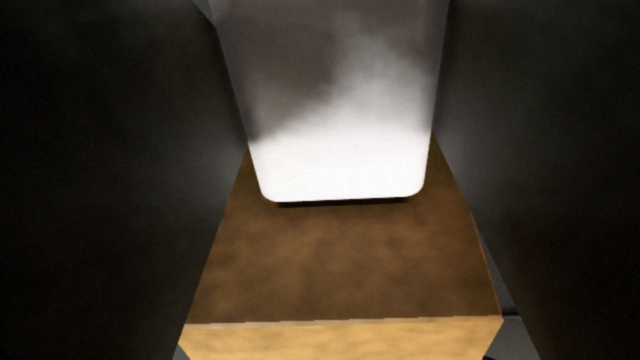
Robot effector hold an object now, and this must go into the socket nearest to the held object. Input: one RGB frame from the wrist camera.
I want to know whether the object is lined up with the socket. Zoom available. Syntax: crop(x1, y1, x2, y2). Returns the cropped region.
crop(210, 0, 530, 320)
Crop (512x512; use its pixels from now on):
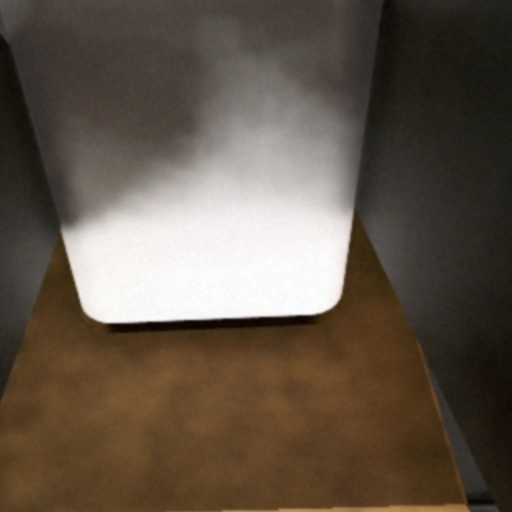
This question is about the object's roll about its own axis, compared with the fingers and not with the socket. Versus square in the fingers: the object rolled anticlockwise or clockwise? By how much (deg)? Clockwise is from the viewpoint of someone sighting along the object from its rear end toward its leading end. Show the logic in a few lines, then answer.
Across its leading end, its midline runs from (85, 269) to (336, 257)
Square in the fingers, that would run from (84, 270) to (335, 255)
So it's rolled about 1° clockwise
Answer: 1 degree clockwise
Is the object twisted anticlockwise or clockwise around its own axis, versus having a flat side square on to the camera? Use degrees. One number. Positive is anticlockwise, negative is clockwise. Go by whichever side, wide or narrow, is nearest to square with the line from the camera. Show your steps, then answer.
Across its leading end, its midline runs from (85, 269) to (336, 257)
Square to the camera, that would run from (84, 271) to (335, 255)
So it's rolled about 1° clockwise
Answer: -1
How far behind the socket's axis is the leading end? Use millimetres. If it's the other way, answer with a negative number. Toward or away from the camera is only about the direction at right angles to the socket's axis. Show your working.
Leading end at (209, 263), socket at (209, 270)
Gap along the axis ≈ 4.4 mm
Pushed straight in, it lands at (209, 283)
Its miss has a component of 12.6 px toward the viewer
Scale that way ≈ 4.64 px/mm
Offset = 12.6 / 4.64 = 2.7 mm
Answer: -2.7
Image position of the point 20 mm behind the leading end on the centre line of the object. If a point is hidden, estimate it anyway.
(202, 155)
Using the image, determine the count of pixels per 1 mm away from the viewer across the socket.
4.6
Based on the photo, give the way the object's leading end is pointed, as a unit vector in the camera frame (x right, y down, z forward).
[0.08, 0.67, 0.74]
